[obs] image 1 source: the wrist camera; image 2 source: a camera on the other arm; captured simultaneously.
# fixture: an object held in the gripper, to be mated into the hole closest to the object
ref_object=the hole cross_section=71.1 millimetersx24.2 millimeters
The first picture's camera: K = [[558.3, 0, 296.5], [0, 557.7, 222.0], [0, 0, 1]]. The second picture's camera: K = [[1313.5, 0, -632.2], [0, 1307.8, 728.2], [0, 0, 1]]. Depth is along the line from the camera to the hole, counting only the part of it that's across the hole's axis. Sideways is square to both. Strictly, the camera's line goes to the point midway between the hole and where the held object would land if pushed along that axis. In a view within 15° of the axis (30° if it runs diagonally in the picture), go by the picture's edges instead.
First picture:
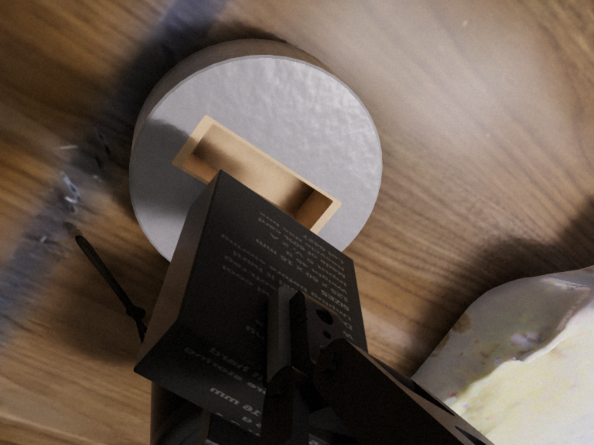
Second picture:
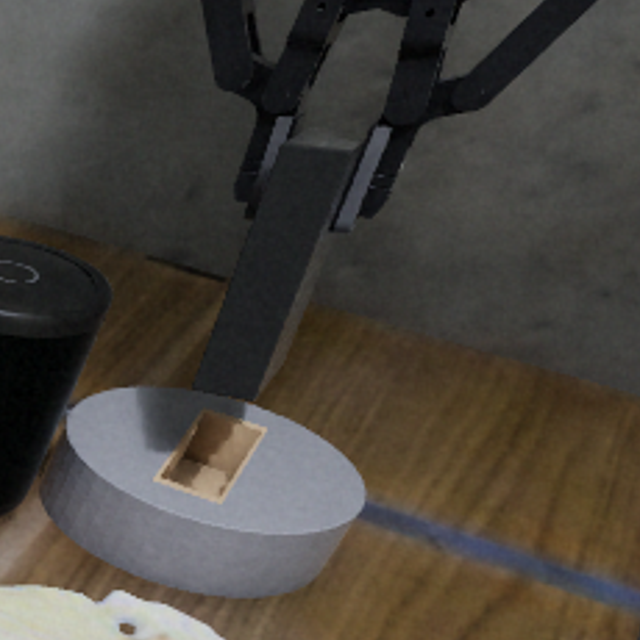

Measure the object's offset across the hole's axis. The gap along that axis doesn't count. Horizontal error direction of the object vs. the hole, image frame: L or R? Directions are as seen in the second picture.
L
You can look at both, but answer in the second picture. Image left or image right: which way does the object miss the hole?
Image left
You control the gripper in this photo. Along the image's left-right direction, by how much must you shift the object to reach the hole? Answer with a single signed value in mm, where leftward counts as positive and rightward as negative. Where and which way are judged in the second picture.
-5.1 mm
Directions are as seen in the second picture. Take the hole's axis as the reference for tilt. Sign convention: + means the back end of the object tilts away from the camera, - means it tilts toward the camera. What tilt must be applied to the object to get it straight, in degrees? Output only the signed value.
-10
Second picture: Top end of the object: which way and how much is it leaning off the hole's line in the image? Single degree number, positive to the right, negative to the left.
-7°
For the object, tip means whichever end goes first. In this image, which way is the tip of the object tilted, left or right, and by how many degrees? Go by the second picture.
Right, 7 degrees
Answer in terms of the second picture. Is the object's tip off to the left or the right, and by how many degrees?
The right, 7°
